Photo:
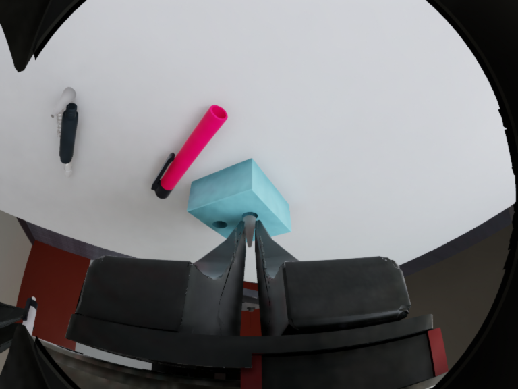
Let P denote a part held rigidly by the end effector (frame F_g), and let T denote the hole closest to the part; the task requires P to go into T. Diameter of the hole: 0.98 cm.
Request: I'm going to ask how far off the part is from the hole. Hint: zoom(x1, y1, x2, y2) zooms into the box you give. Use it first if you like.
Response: zoom(200, 190, 300, 290)
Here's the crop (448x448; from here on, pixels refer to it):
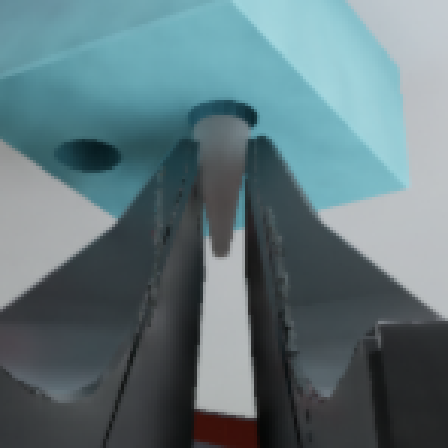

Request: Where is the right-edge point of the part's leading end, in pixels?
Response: (250, 130)

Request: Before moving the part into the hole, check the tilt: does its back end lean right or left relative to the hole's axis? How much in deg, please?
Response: 0°

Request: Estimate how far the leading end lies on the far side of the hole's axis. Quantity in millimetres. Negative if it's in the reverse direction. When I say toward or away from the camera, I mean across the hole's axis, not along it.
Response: 0.0

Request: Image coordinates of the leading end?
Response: (221, 130)

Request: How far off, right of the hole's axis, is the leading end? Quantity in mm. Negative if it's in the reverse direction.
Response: -0.1

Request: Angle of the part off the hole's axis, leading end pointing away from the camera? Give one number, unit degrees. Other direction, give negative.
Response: +3

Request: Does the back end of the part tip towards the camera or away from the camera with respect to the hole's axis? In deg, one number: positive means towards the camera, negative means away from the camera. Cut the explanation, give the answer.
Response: +3

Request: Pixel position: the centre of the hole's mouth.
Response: (222, 118)

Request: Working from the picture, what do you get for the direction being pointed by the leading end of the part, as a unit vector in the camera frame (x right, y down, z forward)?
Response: [-0.02, -0.79, 0.62]

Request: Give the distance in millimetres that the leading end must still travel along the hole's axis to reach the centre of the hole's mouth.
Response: 1.9 mm

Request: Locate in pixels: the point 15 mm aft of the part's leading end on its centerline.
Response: (221, 227)

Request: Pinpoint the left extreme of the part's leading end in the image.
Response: (193, 130)
